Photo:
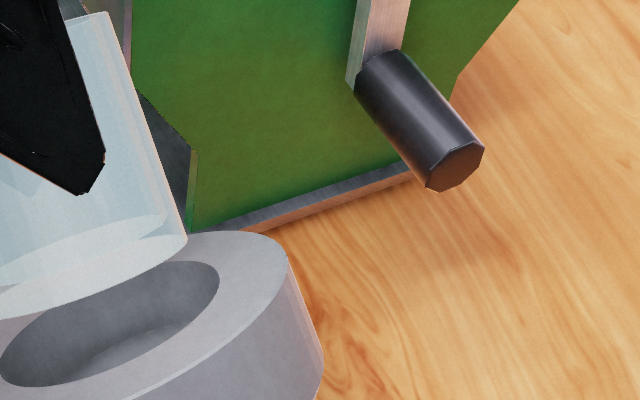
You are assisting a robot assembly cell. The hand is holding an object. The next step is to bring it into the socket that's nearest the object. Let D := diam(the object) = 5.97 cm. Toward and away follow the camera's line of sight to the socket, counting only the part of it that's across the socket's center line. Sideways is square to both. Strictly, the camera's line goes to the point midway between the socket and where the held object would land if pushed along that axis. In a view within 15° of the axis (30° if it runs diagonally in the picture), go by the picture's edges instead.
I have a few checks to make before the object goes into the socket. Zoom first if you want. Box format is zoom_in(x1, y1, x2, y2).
zoom_in(0, 70, 330, 400)
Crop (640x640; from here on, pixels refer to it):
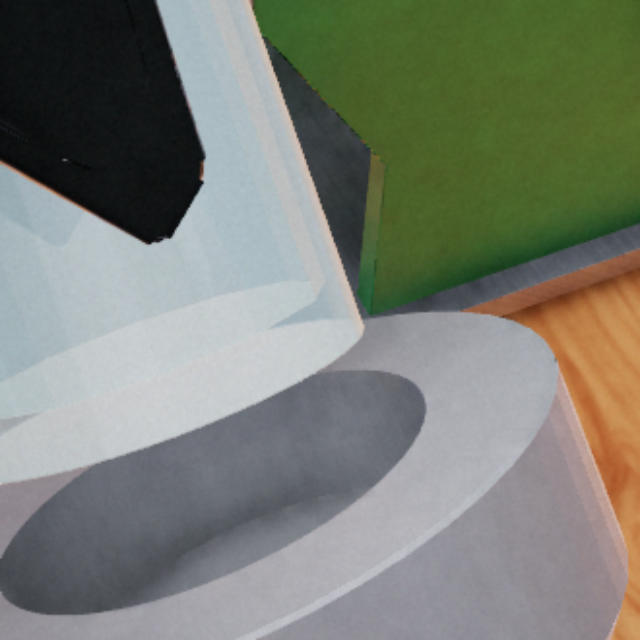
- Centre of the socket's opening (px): (213, 482)
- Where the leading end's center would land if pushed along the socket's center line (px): (199, 473)
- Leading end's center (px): (164, 397)
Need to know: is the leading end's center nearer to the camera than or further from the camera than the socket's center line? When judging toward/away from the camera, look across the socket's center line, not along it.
Further
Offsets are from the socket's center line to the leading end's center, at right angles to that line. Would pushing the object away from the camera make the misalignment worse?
Yes
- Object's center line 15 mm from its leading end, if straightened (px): (122, 304)
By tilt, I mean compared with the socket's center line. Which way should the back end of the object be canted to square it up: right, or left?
It should be canted left.
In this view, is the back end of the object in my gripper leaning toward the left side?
No
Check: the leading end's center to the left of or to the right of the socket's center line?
Left
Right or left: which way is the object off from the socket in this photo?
It's off to the left.
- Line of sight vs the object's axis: 79.8°
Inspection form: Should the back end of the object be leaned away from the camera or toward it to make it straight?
The back end should be leaned 8.0° toward the camera.
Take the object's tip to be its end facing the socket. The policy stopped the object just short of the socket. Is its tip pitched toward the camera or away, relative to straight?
Its tip is pitched toward the camera.
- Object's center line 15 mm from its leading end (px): (128, 299)
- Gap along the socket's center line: 12.8 mm
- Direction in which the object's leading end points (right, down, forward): [0.30, 0.93, 0.18]
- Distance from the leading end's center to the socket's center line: 5.8 mm
